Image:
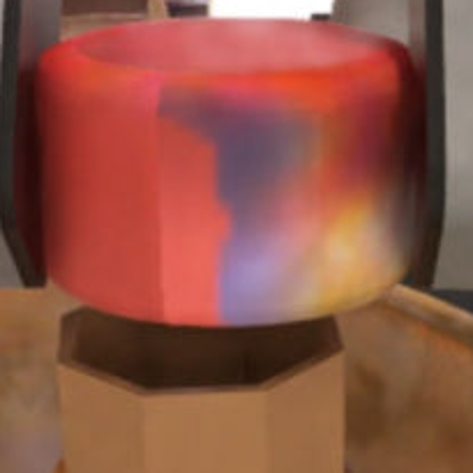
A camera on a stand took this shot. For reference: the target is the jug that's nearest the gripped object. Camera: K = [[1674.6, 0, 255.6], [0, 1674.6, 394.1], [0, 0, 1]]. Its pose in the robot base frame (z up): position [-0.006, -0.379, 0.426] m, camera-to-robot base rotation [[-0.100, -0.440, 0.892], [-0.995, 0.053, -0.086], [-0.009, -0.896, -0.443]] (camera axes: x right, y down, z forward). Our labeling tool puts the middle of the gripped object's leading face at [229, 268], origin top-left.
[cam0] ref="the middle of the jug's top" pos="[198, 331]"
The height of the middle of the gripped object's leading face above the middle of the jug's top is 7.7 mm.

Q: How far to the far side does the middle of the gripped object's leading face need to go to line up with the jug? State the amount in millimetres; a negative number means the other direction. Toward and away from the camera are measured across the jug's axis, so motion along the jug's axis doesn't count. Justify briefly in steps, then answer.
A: Bottom at [229, 268], jug at [198, 331]
Gap along the axis ≈ 7.7 mm
Pushed straight on, it lands at [230, 340]
Its miss has a component of 10.1 px to the near side
Scale that way ≈ 4.1 px/mm
Offset = 10.1 / 4.1 = 2.5 mm
So: 2.5
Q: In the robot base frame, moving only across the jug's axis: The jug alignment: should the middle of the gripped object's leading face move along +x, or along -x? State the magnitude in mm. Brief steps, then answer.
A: Move right ≈ -3.2 mm, along [-0.07, -1.00, 0.00]
Move to the far side ≈ 2.5 mm, along [1.00, -0.07, 0.00]
x: -3.2 × -0.07 + 2.5 × 1.0 = 2.7 mm
So: +x, 2.7 mm
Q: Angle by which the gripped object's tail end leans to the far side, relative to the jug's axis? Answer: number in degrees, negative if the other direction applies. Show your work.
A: Bottom at [229, 268]
20 mm back along its center line: [225, 64]
If it were straight, that would be at [225, 67]
The difference has a component of 4.1 px to the far side
At about 2.88 px/mm, that's 4.1 / 2.88 = 1.4 mm
Its tail end leans asin(1.4 / 20) = 4° that way, so its bottom points to the near side
So: 4
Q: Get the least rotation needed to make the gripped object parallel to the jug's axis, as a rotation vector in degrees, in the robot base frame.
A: [0, -4, 0]
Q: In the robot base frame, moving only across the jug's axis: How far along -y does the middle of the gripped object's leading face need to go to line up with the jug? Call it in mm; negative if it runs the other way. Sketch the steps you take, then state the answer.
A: Move right ≈ -3.2 mm, along [-0.07, -1.00, 0.00]
Move to the far side ≈ 2.5 mm, along [1.00, -0.07, 0.00]
y: -3.2 × -1.0 + 2.5 × -0.07 = 3.0 mm
So: -3.0
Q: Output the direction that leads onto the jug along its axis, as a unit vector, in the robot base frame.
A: [0.00, 0.00, -1.00]
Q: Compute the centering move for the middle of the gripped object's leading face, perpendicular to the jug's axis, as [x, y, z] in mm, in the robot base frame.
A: [2.7, 3.0, 0.0]
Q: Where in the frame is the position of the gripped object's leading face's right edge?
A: [411, 264]
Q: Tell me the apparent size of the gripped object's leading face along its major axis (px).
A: 366 px
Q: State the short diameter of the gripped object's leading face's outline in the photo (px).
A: 113 px
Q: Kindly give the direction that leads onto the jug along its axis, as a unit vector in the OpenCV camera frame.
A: [0.01, 0.90, 0.44]
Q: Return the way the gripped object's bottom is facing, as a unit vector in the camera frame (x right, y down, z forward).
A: [0.01, 0.93, 0.38]
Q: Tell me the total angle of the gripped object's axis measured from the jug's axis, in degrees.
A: 4°
